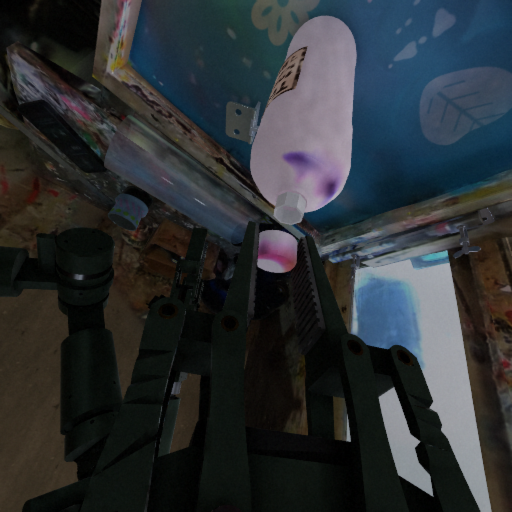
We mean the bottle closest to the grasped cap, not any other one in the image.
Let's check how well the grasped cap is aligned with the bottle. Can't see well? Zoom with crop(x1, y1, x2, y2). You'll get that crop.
crop(230, 160, 340, 270)
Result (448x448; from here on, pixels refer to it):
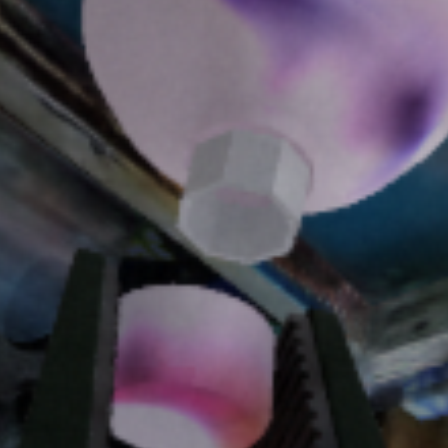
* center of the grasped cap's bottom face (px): (188, 335)
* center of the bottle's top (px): (236, 224)
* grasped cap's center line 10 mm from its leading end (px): (181, 390)
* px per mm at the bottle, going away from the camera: 3.6
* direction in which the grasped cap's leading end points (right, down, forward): [0.14, -0.86, 0.49]
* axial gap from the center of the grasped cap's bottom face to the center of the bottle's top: 2.82 cm
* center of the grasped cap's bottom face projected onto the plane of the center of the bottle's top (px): (221, 201)
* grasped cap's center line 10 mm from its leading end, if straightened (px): (175, 389)
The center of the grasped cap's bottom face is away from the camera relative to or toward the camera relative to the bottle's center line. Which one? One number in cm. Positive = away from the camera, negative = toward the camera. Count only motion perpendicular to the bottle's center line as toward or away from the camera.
-0.53
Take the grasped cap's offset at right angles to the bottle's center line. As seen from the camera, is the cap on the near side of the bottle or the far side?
near
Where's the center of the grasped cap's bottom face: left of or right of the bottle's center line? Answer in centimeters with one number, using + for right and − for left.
-0.36
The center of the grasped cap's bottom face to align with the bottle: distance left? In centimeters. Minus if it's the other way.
-0.36
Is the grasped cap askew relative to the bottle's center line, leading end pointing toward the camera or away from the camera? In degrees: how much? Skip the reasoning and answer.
1° away
